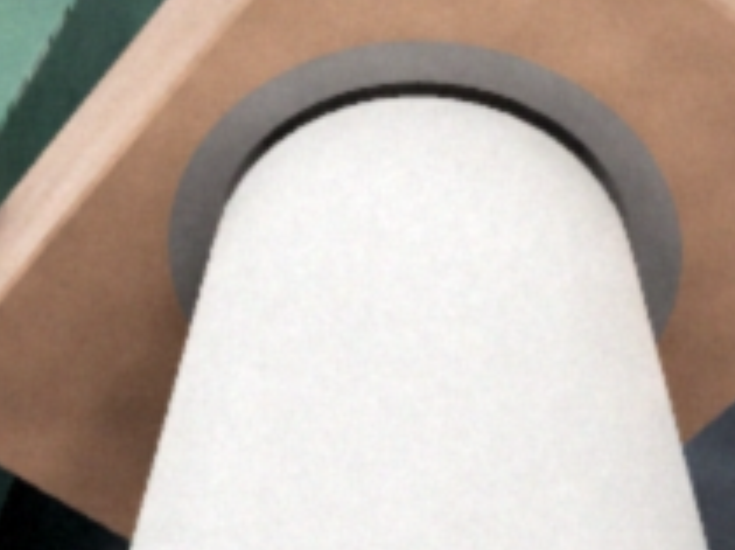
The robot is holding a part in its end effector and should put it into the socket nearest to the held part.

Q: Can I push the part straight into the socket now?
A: Not yet. Tilt the part's rear end 6° farther from the camera, pivoting on its leading end. Shift the part 1 mm closer to the camera. Then push it straight in.
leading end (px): (420, 283)
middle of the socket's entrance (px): (421, 263)
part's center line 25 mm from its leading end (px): (418, 450)
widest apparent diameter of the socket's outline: 424 px
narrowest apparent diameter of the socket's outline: 341 px
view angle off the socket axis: 39°
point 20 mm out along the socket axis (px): (420, 406)
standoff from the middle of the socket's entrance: 2 mm
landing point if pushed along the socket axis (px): (420, 267)
